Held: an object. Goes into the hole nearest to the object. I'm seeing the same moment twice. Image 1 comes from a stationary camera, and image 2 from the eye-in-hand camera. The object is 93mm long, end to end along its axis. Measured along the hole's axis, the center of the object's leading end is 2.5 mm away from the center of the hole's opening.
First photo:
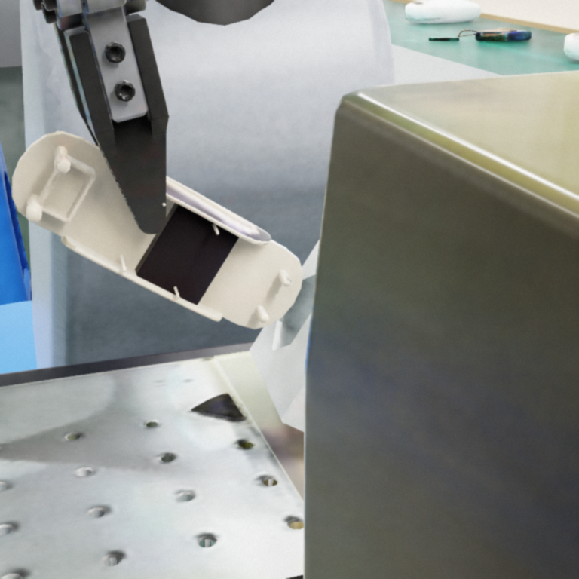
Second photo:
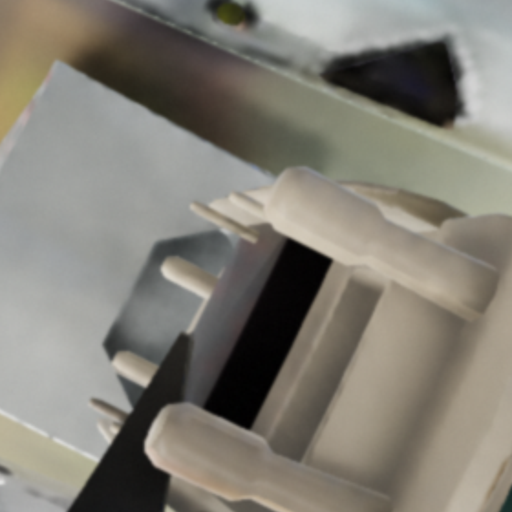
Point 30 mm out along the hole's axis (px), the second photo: (242, 336)
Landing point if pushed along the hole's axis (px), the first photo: (299, 306)
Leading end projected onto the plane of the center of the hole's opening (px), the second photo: (188, 338)
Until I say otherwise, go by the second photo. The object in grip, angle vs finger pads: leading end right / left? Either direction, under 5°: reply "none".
none
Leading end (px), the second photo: (191, 339)
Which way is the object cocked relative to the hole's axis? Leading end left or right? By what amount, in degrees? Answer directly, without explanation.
0°
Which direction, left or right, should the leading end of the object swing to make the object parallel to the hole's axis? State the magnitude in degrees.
0°
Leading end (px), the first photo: (292, 302)
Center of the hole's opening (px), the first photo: (296, 311)
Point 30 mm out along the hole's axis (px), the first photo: (215, 270)
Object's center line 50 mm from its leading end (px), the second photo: (295, 372)
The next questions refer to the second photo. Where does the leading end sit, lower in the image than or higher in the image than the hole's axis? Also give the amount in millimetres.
Lower, 2 mm
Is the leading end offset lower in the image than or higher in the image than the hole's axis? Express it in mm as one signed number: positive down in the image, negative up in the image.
2
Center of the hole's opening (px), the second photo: (191, 324)
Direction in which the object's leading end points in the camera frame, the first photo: [0.82, 0.43, 0.38]
